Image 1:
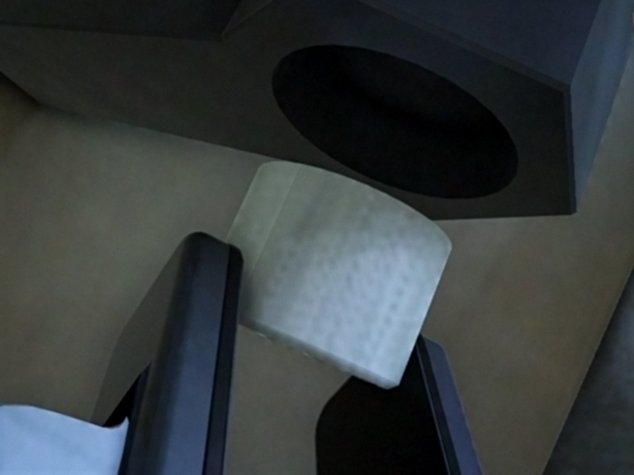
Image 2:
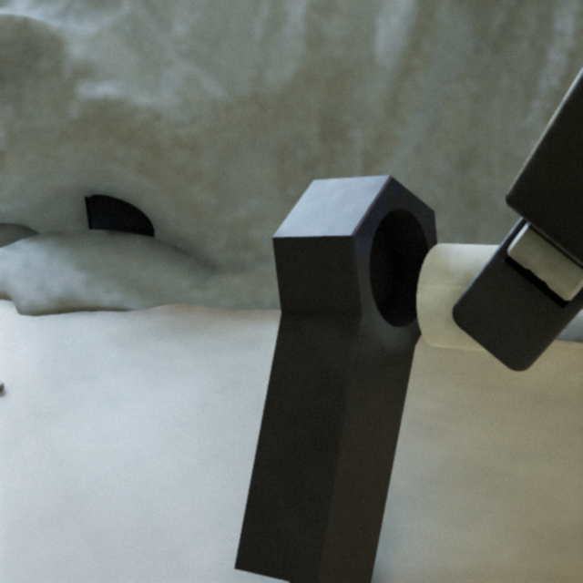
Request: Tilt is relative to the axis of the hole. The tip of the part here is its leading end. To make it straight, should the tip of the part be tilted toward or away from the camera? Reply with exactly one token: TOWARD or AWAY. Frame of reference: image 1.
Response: AWAY

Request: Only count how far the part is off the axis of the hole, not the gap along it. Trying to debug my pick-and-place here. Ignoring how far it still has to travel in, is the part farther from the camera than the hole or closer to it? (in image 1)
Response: Farther

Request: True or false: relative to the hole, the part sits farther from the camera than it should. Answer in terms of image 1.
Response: True

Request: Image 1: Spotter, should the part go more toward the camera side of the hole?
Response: Yes
